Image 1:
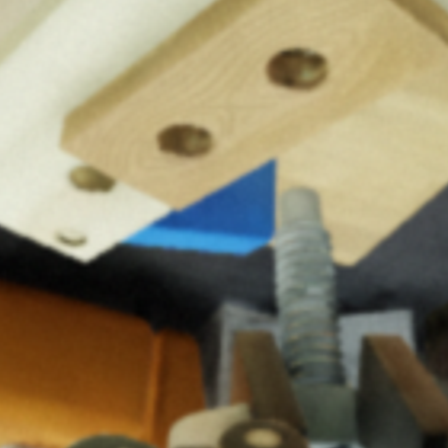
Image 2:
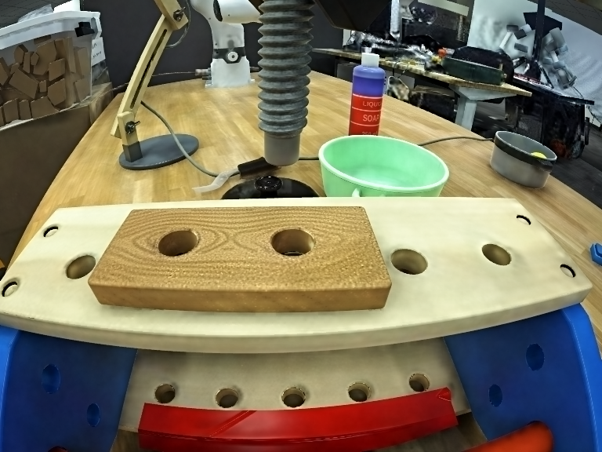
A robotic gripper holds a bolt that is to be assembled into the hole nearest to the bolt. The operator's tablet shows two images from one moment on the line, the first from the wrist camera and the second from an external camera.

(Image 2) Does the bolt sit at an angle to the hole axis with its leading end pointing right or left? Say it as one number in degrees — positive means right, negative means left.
-2
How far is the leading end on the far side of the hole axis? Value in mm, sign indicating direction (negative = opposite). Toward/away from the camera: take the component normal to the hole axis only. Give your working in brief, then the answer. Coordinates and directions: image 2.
Image 2: leading end at (281, 158), hole at (292, 240)
Image 1: leading end at (298, 196), hole at (297, 70)
Let g be the gap along the axis, d the offset away from image 2's camera, and s the offset to the right in image 2
s ≈ -2.9 mm
In image 2 it looks 19.8 mm out along the axis: 0.78 g + 0.63 d + 0.01 s = 19.8
In image 1 it looks 24.8 mm out along the axis: 0.76 g - 0.47 d - 0.45 s = 24.8
Solving: g = 28.5 mm, d = -3.9 mm
Answer: -3.9
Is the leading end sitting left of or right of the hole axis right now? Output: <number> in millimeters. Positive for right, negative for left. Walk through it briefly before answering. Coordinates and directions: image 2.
Leading end at (281, 158), hole at (292, 240)
Gap along the axis ≈ 28.6 mm
Pushed straight in, it lands at (283, 249)
Its miss has a component of 9.7 px left
Scale that way ≈ 3.34 px/mm
Offset = 9.7 / 3.34 = 2.9 mm
Answer: -2.9
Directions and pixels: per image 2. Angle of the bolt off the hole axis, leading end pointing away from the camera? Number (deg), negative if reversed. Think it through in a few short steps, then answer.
If it were straight, the bolt would be seen about 66° from end-on
It's seen about 62° from end-on
Its back end leans 66 - 62 = 4° closer to the camera, so its leading end points farther from the camera
Answer: 4
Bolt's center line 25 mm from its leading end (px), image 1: (308, 311)
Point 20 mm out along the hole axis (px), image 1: (296, 147)
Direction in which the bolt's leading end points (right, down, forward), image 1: [0.02, -0.87, 0.50]
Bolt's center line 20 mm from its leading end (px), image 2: (283, 78)
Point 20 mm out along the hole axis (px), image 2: (293, 182)
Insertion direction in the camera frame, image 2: [-0.02, 0.81, 0.59]
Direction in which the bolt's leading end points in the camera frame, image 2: [-0.05, 0.76, 0.65]
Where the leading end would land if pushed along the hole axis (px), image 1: (300, 85)
